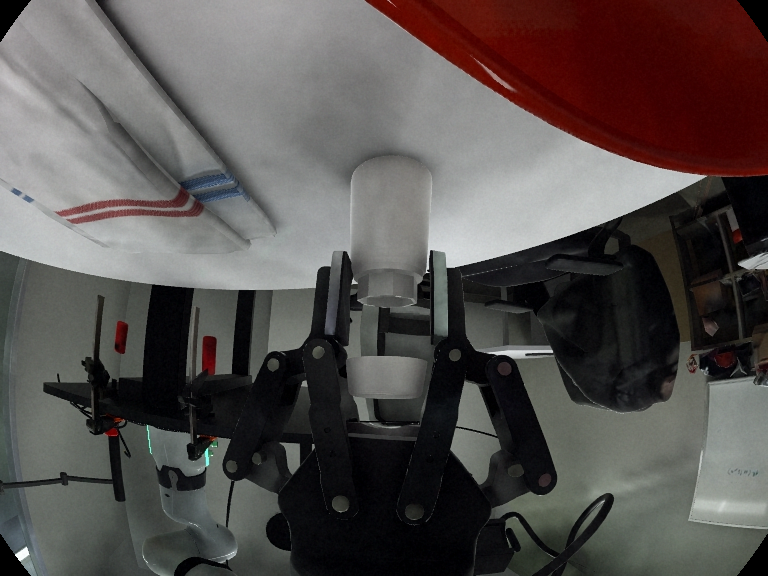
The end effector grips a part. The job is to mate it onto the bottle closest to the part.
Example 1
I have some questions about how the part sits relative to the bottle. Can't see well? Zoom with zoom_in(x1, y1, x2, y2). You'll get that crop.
zoom_in(320, 240, 510, 430)
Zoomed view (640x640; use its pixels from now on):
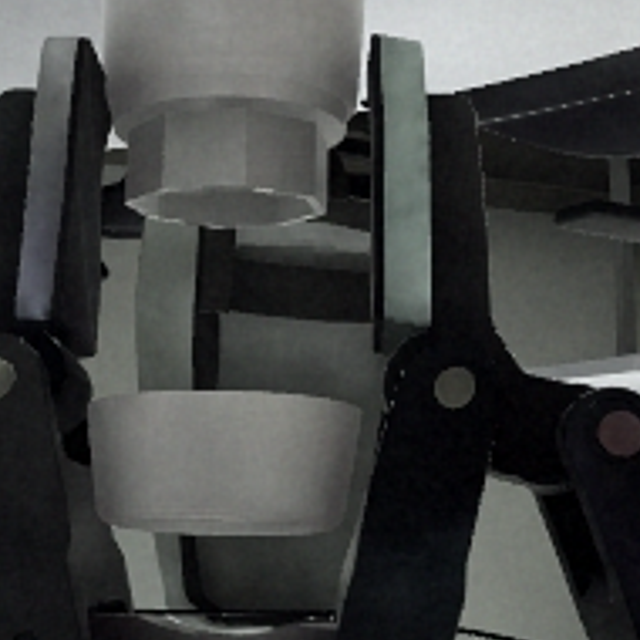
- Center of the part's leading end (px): (223,413)
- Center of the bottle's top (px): (226,208)
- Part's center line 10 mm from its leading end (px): (221,496)
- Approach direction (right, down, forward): [0.03, -0.97, 0.25]
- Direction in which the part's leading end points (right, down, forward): [0.03, -0.93, 0.37]
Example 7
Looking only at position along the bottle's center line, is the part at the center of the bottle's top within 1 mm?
No
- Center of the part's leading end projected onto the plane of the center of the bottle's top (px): (229,181)
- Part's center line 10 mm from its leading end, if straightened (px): (221,496)
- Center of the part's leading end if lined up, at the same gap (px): (221,414)
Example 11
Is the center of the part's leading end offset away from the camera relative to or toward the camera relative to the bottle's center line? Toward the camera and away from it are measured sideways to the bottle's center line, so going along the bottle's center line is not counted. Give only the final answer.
Toward
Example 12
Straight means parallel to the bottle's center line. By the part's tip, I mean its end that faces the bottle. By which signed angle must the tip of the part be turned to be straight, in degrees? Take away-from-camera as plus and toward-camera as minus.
-7.0°
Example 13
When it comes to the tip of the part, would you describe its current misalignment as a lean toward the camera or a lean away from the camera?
Away
